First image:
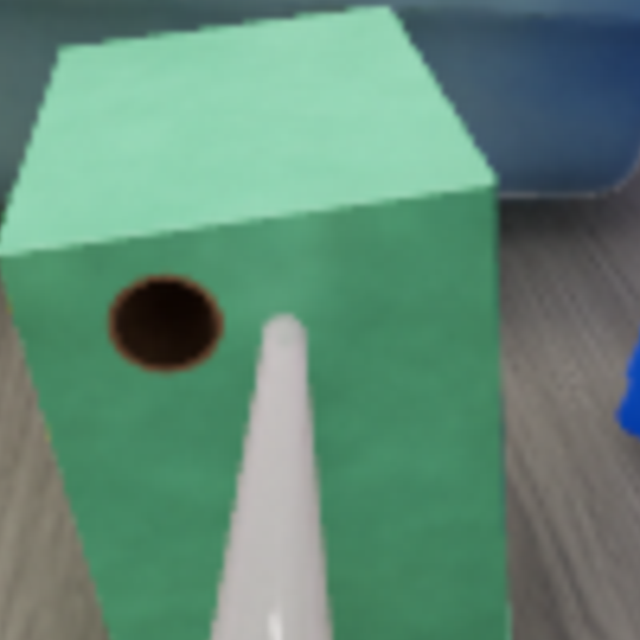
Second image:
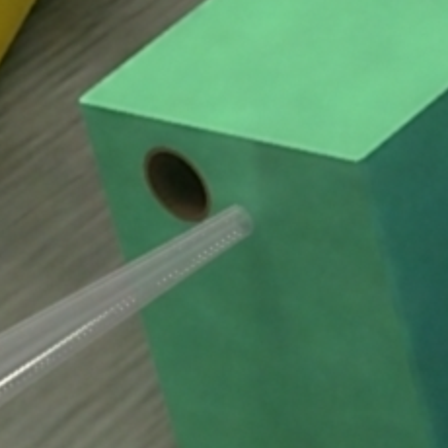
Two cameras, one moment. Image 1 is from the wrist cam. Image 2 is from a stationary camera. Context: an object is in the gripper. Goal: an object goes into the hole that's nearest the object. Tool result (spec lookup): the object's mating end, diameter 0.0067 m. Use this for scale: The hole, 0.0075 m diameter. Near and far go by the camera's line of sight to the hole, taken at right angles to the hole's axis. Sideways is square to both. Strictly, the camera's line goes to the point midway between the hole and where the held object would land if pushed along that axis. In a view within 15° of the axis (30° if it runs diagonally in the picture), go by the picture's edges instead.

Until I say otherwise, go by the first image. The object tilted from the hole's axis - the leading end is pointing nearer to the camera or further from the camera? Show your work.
If it were straight, the object would be seen about 31° from end-on
It's seen about 27° from end-on
Its rear end leans 31 - 27 = 4° nearer to the camera, so its leading end points further from the camera
Final answer: Further
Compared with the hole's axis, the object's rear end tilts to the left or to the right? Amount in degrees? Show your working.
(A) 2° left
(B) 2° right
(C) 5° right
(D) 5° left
Leading end at (284, 333)
30 mm back along its center line: (273, 596)
If it were straight, that would be at (327, 621)
The difference has a component of 53.4 px to the left
At about 19.32 px/mm, that's 53.4 / 19.32 = 2.8 mm
Its rear end leans asin(2.8 / 30) = 5° that way, so its leading end points to the right
Final answer: D
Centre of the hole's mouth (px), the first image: (166, 325)
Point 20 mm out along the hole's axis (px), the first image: (160, 492)
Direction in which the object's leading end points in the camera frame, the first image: [-0.04, -0.46, 0.89]
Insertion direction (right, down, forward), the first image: [-0.13, -0.51, 0.85]
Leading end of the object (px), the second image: (241, 219)
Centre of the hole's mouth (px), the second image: (177, 184)
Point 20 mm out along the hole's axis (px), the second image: (44, 291)
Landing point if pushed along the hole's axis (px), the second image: (247, 214)
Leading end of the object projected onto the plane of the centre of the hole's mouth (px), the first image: (283, 328)
